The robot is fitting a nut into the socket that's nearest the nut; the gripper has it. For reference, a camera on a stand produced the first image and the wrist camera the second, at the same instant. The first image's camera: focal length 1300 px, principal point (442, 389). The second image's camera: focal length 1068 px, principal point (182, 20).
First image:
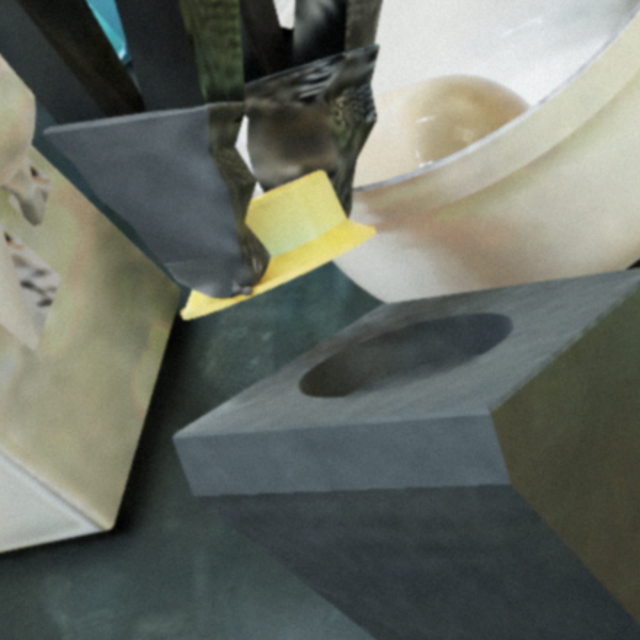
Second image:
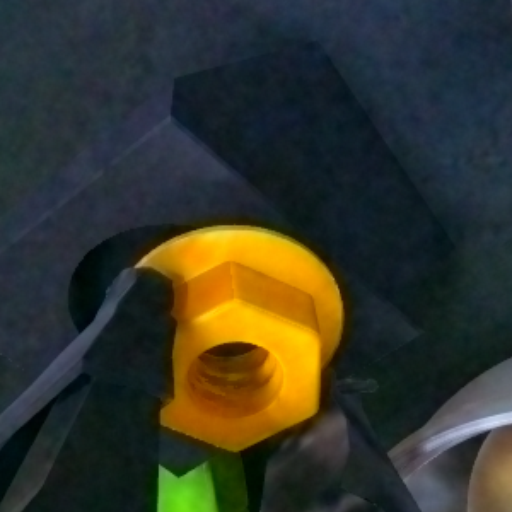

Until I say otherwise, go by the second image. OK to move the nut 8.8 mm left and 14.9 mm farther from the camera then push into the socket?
Not yet. Tilt the nut's back end 5° left and 6° farther from the camera, pivoting on its leading end. Then make that move, and slide it straight in.
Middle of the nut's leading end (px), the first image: (280, 274)
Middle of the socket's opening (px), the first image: (405, 353)
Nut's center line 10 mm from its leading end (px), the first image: (253, 217)
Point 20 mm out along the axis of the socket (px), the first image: (369, 235)
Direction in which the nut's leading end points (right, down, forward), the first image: [0.40, 0.89, 0.21]
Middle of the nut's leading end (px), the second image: (228, 320)
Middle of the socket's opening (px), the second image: (173, 305)
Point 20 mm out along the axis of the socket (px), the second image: (166, 401)
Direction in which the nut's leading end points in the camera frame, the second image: [-0.04, -0.41, 0.91]
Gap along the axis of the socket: 17.1 mm
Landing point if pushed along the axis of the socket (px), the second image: (229, 242)
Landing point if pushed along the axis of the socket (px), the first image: (312, 371)
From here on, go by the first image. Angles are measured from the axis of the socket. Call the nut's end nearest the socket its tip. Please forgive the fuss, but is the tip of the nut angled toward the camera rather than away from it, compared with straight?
Yes
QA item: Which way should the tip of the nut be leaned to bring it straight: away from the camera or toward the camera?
The tip should be leaned 4° away from the camera.
